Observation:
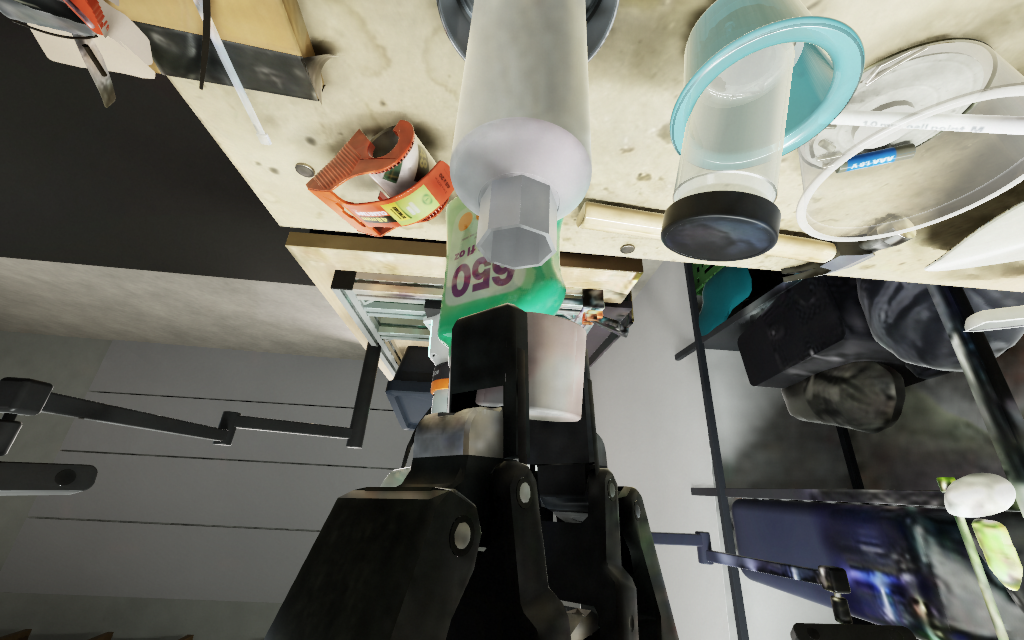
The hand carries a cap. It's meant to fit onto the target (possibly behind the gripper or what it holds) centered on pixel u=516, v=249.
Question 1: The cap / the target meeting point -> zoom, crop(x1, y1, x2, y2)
crop(400, 180, 610, 390)
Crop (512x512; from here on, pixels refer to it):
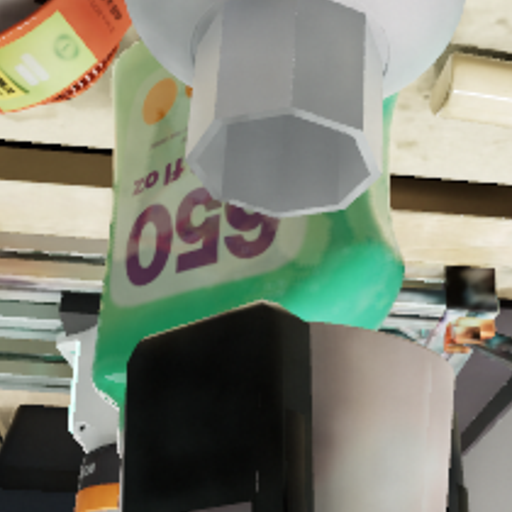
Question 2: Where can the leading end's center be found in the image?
[323, 363]
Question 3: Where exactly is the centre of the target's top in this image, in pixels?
[283, 168]
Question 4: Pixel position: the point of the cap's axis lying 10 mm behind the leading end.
[314, 442]
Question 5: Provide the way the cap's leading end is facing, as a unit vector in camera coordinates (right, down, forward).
[0.12, -0.94, 0.31]
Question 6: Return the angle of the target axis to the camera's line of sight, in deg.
56.4
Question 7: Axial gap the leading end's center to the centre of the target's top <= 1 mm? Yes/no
no
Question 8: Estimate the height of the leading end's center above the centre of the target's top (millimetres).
29
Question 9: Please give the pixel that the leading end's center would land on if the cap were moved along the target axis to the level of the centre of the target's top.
[329, 168]
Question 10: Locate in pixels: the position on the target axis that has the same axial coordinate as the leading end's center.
[273, 362]
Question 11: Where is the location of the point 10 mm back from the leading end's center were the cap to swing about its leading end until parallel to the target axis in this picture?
[320, 440]
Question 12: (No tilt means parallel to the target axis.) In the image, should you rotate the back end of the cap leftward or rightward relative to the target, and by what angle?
Rightward, 4.0°
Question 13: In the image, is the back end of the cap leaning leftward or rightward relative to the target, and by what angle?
Leftward, 4.0°
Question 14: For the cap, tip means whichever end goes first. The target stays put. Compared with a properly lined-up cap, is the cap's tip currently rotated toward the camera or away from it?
The tip is rotated 5.2° toward the camera.
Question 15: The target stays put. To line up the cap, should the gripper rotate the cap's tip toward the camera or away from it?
Rotate the tip 5.2° away from the camera.
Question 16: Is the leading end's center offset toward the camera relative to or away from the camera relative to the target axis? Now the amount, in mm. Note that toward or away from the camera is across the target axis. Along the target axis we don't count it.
0 mm
